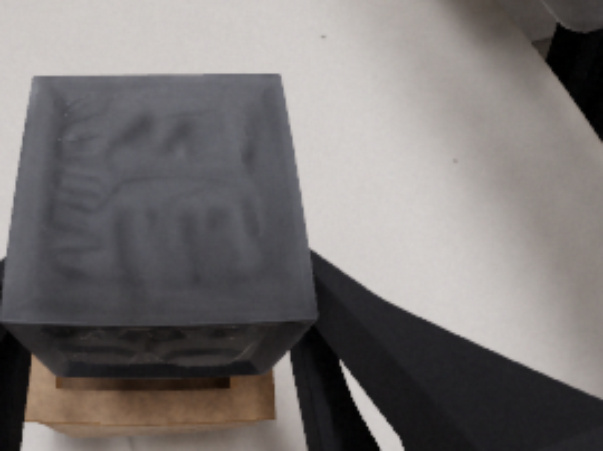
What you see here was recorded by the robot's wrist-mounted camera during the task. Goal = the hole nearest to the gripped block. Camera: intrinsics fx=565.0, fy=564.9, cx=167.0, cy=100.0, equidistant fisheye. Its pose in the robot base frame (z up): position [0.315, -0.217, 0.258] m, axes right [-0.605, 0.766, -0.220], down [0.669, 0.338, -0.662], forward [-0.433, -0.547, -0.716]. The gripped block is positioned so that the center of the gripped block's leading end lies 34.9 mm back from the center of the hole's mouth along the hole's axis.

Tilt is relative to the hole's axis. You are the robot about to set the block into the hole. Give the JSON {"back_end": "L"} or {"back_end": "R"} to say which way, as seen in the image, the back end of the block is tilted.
{"back_end": "L"}

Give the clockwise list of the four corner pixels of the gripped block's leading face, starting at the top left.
(67, 193), (251, 191), (267, 374), (54, 377)

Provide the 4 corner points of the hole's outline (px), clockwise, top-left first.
(61, 219), (229, 220), (238, 388), (55, 389)

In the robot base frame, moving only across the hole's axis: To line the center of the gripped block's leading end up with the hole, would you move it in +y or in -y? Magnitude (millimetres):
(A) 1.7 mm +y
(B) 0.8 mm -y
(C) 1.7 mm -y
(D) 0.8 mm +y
C

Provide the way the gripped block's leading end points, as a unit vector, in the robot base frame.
[0.07, -0.23, -0.97]

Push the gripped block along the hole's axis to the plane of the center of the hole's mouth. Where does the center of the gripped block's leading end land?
(154, 302)

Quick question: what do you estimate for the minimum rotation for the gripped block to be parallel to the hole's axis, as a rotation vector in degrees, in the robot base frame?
[-7, 4, -1]

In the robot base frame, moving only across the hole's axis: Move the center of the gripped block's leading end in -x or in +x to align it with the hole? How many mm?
+x, 1.9 mm

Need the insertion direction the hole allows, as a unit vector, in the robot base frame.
[0.00, -0.35, -0.94]

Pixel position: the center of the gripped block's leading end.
(159, 281)

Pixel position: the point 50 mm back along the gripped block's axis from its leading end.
(157, 193)

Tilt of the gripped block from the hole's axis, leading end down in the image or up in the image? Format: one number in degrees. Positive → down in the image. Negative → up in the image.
8

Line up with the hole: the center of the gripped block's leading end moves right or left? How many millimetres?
Left, 2.6 mm

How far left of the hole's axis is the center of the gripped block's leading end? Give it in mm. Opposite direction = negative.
-2.6

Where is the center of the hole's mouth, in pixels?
(146, 303)
